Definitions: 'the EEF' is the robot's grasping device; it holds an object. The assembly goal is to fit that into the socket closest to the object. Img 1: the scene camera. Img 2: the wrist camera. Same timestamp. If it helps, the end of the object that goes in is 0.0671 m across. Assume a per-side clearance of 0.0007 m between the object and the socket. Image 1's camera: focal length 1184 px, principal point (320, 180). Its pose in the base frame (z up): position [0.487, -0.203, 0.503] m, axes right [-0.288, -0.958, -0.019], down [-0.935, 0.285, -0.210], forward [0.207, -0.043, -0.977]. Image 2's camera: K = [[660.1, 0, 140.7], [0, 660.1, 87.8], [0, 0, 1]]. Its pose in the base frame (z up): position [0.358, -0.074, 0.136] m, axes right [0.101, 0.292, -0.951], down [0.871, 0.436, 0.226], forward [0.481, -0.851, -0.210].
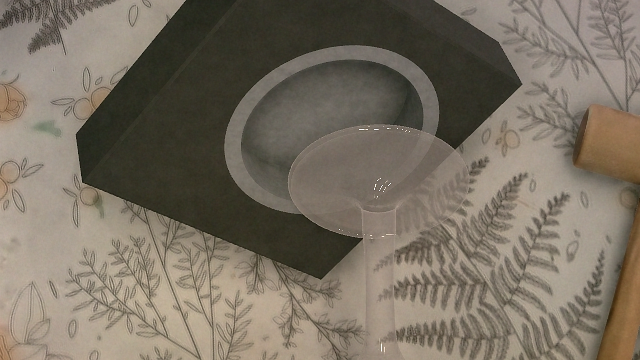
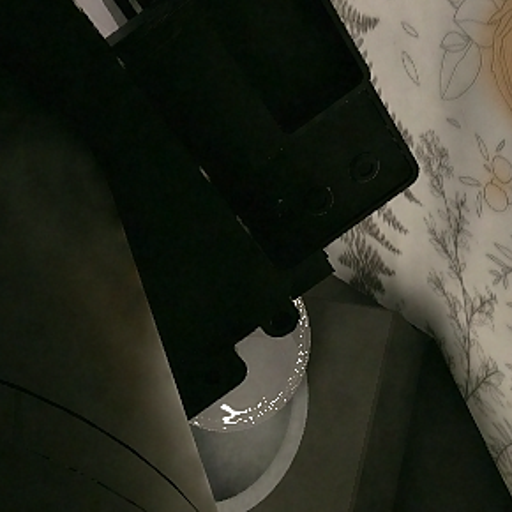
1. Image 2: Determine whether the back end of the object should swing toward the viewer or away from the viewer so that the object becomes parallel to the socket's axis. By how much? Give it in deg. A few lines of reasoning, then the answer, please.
If it were straight, the object would be seen about 40° from end-on
It's seen about 23° from end-on
Its back end leans 40 - 23 = 17° toward the viewer, so its leading end points away from the viewer
Answer: away, 17°

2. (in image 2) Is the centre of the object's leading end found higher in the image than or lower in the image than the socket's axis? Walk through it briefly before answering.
Leading end at (224, 336), socket at (212, 402)
Gap along the axis ≈ 10.3 mm
Pushed straight in, it lands at (238, 347)
Its miss has a component of 59.9 px toward the top of the picture
Scale that way ≈ 2.64 px/mm
Offset = 59.9 / 2.64 = 22.7 mm
Answer: higher
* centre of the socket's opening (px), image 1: (333, 134)
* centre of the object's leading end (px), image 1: (378, 181)
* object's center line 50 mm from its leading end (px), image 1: (379, 295)
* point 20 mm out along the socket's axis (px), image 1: (346, 171)
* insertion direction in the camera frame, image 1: [-0.23, -0.67, 0.70]
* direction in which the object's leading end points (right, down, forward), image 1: [0.02, -0.78, 0.62]
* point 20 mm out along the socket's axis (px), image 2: (183, 382)
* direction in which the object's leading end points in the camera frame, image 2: [0.43, 0.53, 0.73]
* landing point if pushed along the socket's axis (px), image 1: (371, 163)

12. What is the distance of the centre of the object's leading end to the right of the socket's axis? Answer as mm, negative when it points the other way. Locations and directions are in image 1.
9.3

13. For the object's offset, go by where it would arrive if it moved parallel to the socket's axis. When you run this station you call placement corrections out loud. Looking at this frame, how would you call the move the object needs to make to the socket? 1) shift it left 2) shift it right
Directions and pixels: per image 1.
1

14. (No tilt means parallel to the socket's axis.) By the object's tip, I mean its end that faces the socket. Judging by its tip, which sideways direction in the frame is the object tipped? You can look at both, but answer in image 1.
Right
